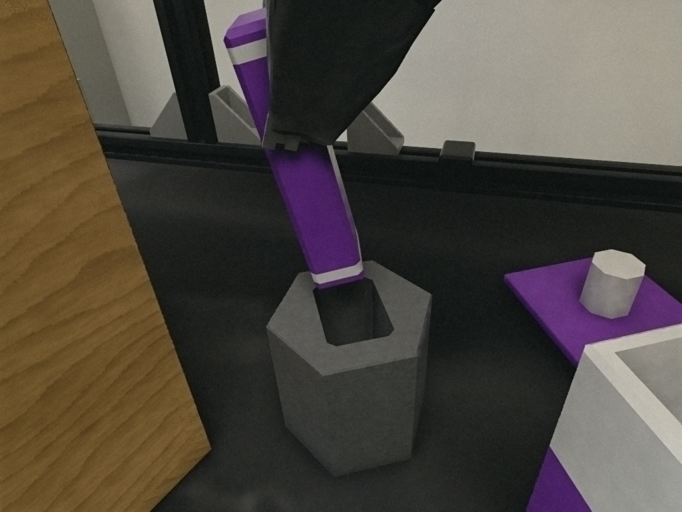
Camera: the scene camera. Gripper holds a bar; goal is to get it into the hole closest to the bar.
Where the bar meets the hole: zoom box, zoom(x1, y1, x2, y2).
zoom(170, 110, 480, 420)
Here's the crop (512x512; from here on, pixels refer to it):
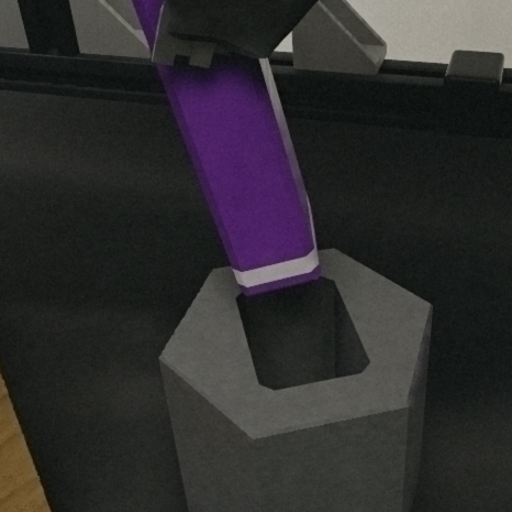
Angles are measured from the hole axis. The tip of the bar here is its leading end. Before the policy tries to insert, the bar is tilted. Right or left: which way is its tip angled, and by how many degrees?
Right, 12 degrees
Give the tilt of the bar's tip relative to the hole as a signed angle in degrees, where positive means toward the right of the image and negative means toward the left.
+12°
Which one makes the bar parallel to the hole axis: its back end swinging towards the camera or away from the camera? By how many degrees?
Towards, 1°
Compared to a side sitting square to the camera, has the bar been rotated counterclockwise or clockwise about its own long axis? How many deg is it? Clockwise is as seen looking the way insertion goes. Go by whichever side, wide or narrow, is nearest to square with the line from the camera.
Clockwise, 8°
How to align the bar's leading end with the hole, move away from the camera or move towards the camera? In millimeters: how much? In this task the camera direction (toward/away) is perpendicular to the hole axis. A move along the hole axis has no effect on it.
Towards, 9 mm
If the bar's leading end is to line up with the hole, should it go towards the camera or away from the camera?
Towards
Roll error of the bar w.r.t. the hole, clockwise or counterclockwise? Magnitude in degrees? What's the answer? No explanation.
Clockwise, 9°
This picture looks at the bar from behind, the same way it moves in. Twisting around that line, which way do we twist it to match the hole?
Counterclockwise.
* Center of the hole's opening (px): (299, 328)
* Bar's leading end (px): (280, 256)
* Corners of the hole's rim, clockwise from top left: (233, 291), (331, 274), (374, 370), (261, 393)
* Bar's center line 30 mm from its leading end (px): (227, 95)
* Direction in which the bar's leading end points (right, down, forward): [0.25, 0.79, 0.56]
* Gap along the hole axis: 8 mm
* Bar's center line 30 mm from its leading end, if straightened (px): (269, 89)
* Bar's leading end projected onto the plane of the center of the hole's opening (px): (282, 294)
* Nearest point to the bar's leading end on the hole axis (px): (297, 289)
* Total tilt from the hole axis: 12°
